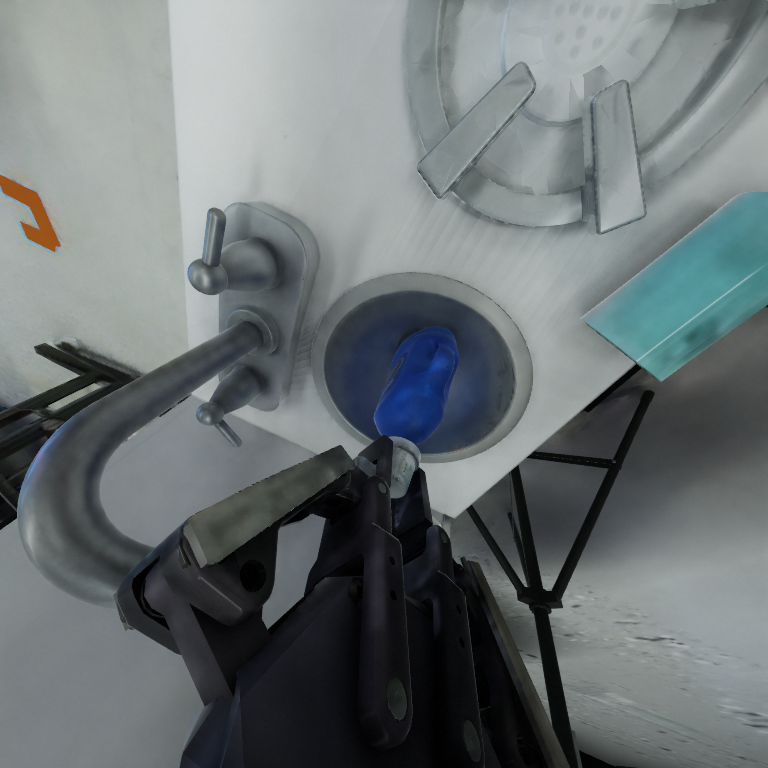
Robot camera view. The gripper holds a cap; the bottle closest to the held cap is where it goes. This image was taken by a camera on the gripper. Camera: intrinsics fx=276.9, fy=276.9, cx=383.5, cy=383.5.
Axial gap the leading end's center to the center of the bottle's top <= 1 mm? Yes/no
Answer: No
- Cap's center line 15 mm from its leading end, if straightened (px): (394, 472)
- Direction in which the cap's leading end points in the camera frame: [0.28, -0.55, 0.79]
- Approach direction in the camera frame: [0.24, -0.54, 0.81]
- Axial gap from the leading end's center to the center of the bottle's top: 12.4 mm
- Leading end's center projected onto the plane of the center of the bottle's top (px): (403, 437)

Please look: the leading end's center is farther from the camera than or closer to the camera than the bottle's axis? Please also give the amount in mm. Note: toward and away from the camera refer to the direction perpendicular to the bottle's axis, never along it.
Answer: Farther, 2.9 mm

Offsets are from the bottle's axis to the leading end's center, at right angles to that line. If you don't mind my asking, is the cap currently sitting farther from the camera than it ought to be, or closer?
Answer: farther
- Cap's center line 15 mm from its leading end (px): (392, 472)
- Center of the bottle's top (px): (405, 434)

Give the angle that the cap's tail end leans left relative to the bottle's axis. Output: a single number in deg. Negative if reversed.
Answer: 2
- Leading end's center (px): (399, 451)
